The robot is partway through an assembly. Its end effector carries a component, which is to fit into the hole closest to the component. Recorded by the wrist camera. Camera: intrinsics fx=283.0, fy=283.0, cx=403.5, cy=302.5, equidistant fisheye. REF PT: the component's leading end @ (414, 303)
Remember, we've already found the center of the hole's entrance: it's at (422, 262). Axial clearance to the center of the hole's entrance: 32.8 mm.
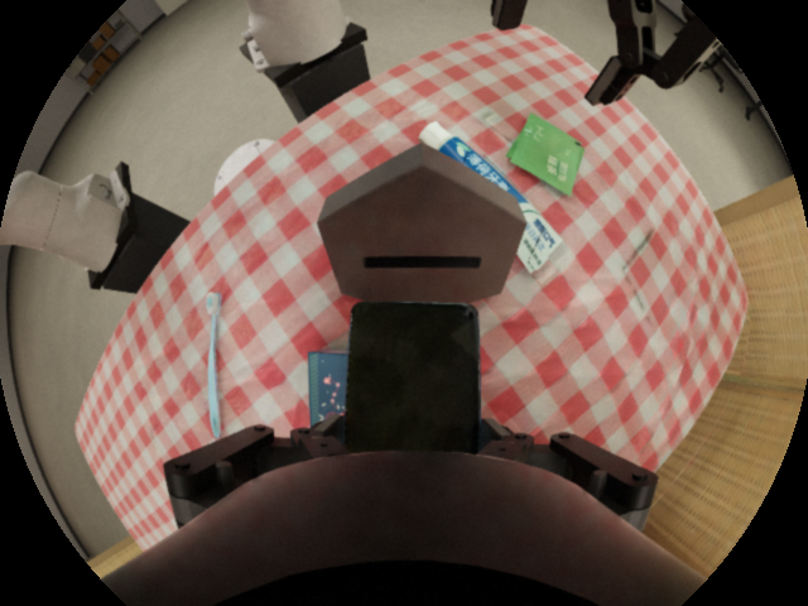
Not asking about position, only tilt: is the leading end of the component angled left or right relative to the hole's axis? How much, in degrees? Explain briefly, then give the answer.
Leading end at (414, 303)
50 mm back along its center line: (413, 387)
If it were straight, that would be at (413, 384)
The difference has a component of 1.1 px left
At about 1.88 px/mm, that's 1.1 / 1.88 = 0.6 mm
Its back end leans asin(0.6 / 50) = 1° that way, so its leading end points right
Final answer: Right, 1°

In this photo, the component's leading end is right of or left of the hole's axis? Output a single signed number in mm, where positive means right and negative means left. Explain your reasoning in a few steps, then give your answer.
Leading end at (414, 303), hole at (422, 262)
Gap along the axis ≈ 32.8 mm
Pushed straight in, it lands at (414, 262)
Its miss has a component of 7.5 px left
Scale that way ≈ 1.5 px/mm
Offset = 7.5 / 1.5 = 5.0 mm
Final answer: -5.0

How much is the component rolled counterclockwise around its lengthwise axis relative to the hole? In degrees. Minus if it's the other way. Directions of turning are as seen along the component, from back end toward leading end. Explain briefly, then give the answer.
Across its leading end, its midline runs from (357, 302) to (471, 304)
Matched to the hole, that would run from (357, 302) to (471, 303)
So it's rolled about 1° clockwise
Final answer: -1

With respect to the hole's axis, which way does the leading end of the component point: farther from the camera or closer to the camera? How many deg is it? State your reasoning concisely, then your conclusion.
If it were straight, the component would be seen about 56° from end-on
It's seen about 68° from end-on
Its back end leans 68 - 56 = 12° farther from the camera, so its leading end points closer to the camera
Final answer: Closer, 12°
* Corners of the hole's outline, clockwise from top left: (361, 257), (482, 257), (479, 268), (364, 268)
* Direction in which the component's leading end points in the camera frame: [0.03, -0.93, 0.37]
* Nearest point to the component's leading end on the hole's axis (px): (422, 303)
